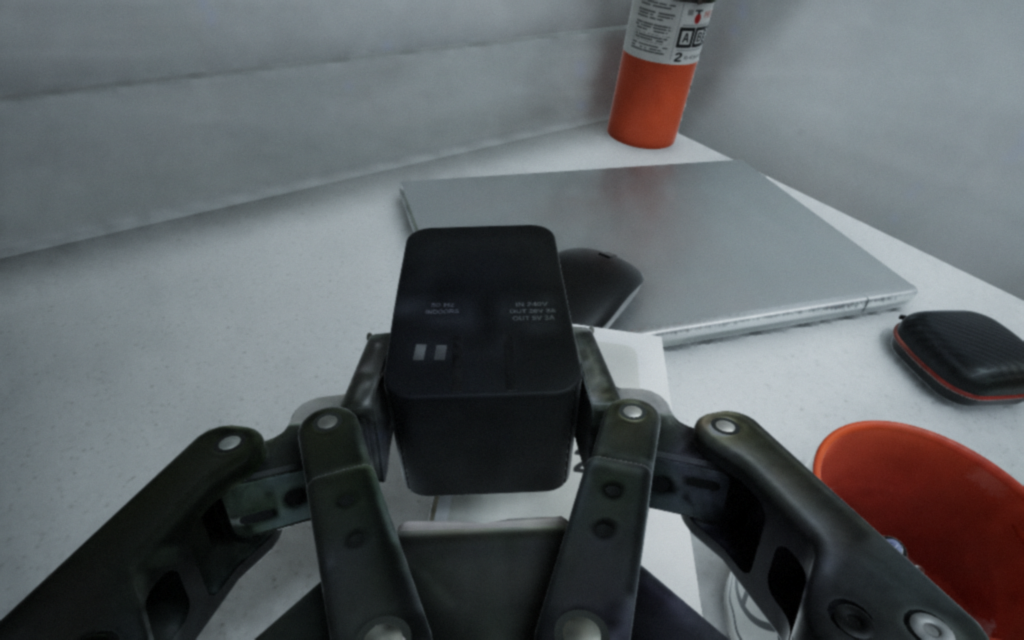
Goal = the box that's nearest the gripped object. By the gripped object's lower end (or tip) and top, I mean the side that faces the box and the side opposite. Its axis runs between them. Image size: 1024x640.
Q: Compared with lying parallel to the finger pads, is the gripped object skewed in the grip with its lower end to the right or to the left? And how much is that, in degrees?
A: 1° right

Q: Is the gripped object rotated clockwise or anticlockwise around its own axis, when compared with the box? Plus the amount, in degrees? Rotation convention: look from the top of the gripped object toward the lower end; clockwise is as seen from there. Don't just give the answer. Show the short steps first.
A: Across its lower end, its midline runs from (411, 395) to (558, 390)
Matched to the box, that would run from (413, 387) to (559, 399)
So it's rolled about 9° anticlockwise
So: 9° anticlockwise

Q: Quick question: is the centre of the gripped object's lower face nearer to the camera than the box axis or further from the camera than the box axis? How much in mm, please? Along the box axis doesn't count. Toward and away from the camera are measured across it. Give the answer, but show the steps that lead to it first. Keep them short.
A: Lower end at (485, 393), box at (564, 436)
Gap along the axis ≈ 28.7 mm
Pushed straight on, it lands at (480, 447)
Its miss has a component of 25.3 px nearer to the camera
Scale that way ≈ 2.22 px/mm
Offset = 25.3 / 2.22 = 11.4 mm
So: 11.4 mm nearer

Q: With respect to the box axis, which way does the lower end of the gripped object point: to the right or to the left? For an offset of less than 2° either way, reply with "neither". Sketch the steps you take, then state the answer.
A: Lower end at (485, 393)
30 mm back along its center line: (483, 322)
If it were straight, that would be at (491, 323)
The difference has a component of 8.7 px to the left
At about 3.44 px/mm, that's 8.7 / 3.44 = 2.5 mm
Its top leans asin(2.5 / 30) = 5° that way, so its lower end points to the right
So: Right

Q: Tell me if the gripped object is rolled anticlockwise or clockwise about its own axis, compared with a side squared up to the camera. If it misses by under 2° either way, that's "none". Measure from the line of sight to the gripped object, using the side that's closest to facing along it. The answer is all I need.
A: none

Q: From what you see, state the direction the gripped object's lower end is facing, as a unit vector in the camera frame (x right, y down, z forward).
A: [0.00, 0.76, 0.65]

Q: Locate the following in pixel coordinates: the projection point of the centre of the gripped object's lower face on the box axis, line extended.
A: (577, 383)
